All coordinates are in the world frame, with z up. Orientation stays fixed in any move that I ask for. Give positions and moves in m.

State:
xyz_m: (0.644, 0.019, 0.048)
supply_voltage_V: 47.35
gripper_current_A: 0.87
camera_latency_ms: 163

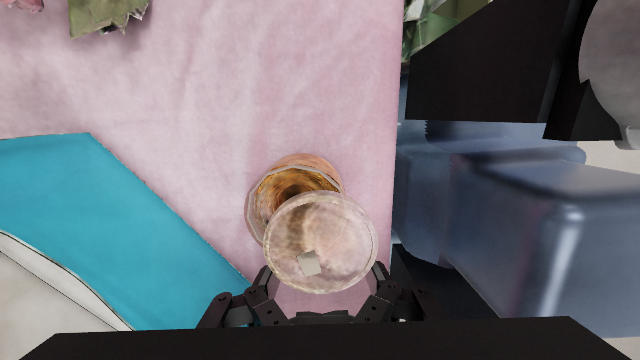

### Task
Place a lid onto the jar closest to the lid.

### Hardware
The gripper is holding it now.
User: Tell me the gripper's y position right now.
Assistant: 0.019
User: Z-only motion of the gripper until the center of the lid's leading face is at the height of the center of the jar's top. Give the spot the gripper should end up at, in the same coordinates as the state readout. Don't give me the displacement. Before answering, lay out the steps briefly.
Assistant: Now at (0.644, 0.019, 0.048)
Move by (0.000, 0.000, -0.003)
x: 0.644 + 0.000 = 0.644
y: 0.019 + 0.000 = 0.019
z: 0.048 - 0.003 = 0.045
Answer: (0.644, 0.019, 0.045)
